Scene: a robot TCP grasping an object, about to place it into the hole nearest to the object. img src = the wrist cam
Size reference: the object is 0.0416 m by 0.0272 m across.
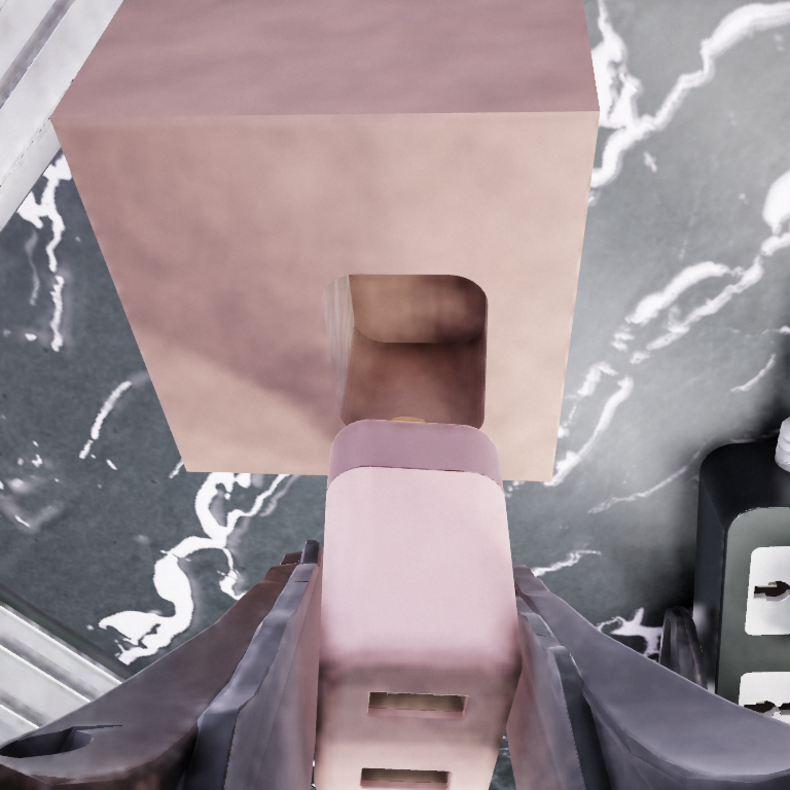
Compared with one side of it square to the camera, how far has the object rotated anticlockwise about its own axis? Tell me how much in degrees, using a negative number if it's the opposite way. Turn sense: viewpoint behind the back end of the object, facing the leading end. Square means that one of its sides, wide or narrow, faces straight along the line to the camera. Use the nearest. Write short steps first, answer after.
Across its leading end, its midline runs from (388, 444) to (421, 446)
Square to the camera, that would run from (388, 445) to (421, 444)
So it's rolled about 6° clockwise
Answer: -6
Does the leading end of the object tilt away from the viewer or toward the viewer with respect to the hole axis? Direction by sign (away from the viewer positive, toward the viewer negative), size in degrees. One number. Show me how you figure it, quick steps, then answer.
If it were straight, the object would be seen about 52° from end-on
It's seen about 41° from end-on
Its back end leans 52 - 41 = 11° toward the viewer, so its leading end points away from the viewer
Answer: 11
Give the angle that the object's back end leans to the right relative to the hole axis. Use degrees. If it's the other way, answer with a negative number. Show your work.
Leading end at (405, 445)
50 mm back along its center line: (409, 673)
If it were straight, that would be at (383, 704)
The difference has a component of 23.2 px to the right
At about 6.8 px/mm, that's 23.2 / 6.8 = 3.4 mm
Its back end leans asin(3.4 / 50) = 4° that way, so its leading end points to the left
Answer: 4
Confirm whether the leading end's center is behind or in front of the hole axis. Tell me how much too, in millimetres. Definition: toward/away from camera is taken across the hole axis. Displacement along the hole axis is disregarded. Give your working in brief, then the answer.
Leading end at (405, 445), hole at (408, 364)
Gap along the axis ≈ 7.5 mm
Pushed straight in, it lands at (407, 414)
Its miss has a component of 50.4 px away from the viewer
Scale that way ≈ 3.54 px/mm
Offset = 50.4 / 3.54 = 14.2 mm
Answer: 14.2 mm behind
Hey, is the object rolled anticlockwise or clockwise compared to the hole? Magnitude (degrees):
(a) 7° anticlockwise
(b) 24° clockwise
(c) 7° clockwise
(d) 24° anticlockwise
c
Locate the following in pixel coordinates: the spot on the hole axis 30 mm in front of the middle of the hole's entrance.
(396, 500)
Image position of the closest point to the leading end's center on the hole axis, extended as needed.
(405, 395)
